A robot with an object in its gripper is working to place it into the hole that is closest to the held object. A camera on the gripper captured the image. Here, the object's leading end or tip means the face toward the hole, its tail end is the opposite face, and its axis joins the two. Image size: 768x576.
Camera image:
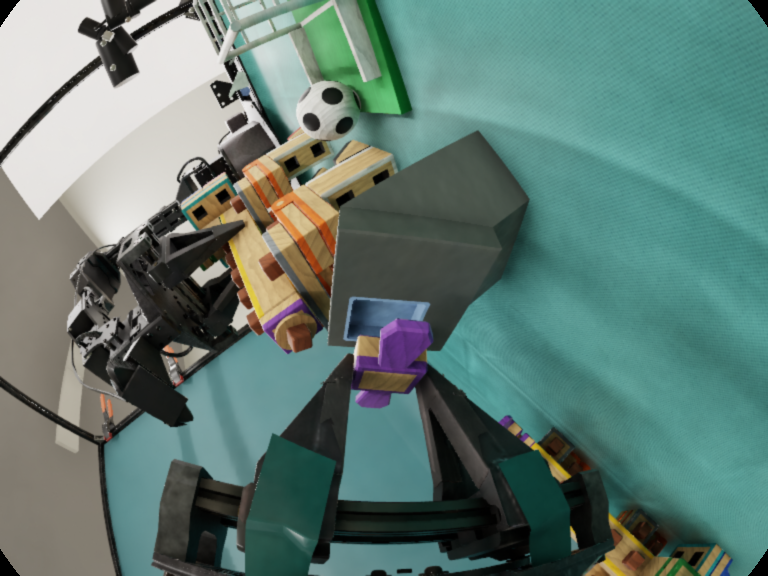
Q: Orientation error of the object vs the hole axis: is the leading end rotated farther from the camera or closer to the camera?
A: closer

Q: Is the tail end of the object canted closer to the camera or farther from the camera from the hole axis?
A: farther

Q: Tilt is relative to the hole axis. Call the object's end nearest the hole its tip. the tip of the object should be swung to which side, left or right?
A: left

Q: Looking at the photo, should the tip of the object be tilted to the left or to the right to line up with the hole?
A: To the left.

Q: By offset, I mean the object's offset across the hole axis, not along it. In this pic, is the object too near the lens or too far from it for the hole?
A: Too far
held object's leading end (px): (386, 352)
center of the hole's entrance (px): (383, 323)
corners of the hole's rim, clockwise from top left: (353, 299), (426, 304), (408, 342), (346, 338)
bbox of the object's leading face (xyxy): [351, 333, 426, 367]
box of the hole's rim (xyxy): [346, 299, 426, 342]
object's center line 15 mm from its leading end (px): (385, 380)
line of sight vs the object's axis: 64°
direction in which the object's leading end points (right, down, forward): [0.02, -0.79, 0.61]
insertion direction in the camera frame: [-0.05, -0.76, 0.65]
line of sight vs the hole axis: 56°
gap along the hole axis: 0.0131 m
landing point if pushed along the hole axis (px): (385, 330)
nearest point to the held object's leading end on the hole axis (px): (385, 345)
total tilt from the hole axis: 5°
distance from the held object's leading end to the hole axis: 0.0064 m
